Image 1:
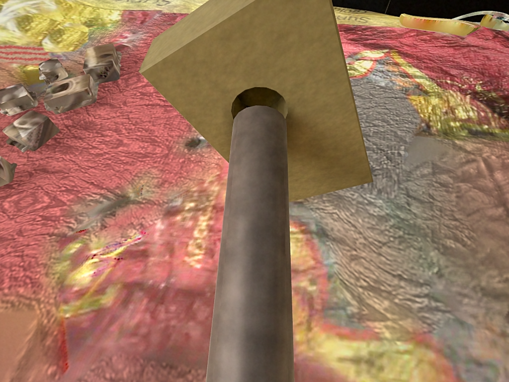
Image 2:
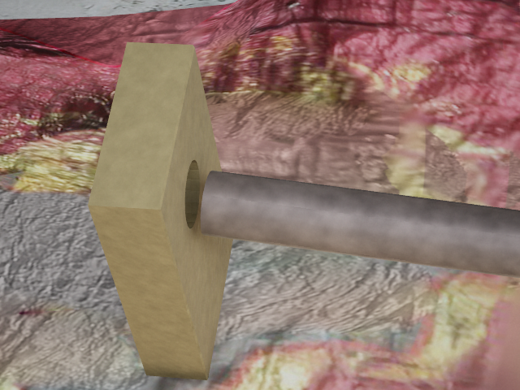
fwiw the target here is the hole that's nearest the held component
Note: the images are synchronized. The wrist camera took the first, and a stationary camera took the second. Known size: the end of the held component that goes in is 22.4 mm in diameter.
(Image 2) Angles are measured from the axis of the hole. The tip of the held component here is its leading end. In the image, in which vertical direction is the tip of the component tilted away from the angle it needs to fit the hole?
Up
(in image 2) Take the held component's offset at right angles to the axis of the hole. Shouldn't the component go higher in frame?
Yes
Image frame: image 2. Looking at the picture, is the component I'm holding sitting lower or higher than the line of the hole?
lower
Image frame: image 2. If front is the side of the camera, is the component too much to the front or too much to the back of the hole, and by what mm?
Too much to the back, 1.7 mm.
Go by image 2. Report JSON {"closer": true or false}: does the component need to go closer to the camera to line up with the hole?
{"closer": true}
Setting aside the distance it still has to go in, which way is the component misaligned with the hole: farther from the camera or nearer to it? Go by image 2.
Farther
